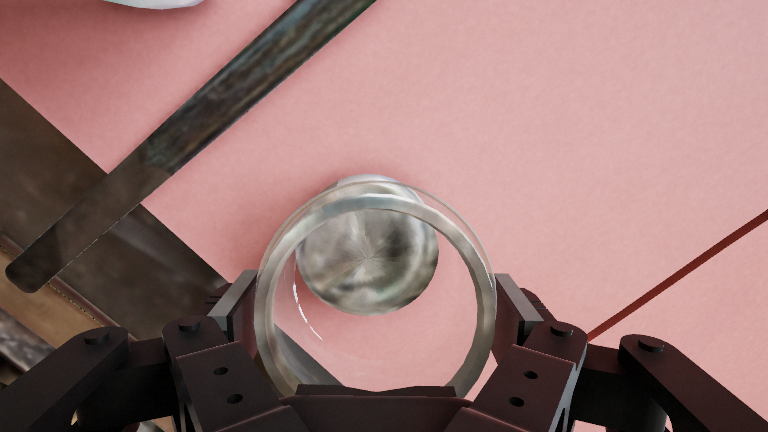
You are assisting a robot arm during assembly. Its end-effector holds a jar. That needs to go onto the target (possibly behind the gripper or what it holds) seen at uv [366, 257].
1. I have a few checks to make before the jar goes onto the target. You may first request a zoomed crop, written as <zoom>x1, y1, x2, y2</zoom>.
<zoom>200, 52, 580, 432</zoom>
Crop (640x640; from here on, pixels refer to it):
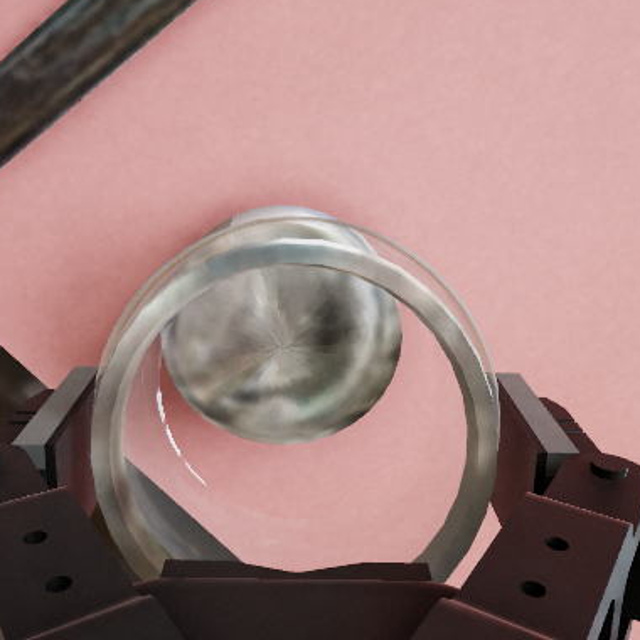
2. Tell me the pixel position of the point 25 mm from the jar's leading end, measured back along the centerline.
(297, 401)
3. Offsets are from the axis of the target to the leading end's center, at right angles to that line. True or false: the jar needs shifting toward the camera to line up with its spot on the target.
False
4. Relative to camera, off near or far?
Near
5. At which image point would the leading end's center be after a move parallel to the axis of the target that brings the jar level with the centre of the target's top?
(301, 336)
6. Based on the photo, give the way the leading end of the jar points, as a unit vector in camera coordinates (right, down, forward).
[0.00, -0.02, 1.00]
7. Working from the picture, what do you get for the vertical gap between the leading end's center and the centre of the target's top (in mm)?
27.7
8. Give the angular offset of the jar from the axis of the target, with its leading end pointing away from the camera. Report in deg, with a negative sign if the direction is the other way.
18
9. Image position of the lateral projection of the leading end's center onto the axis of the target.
(274, 393)
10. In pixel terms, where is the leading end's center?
(299, 381)
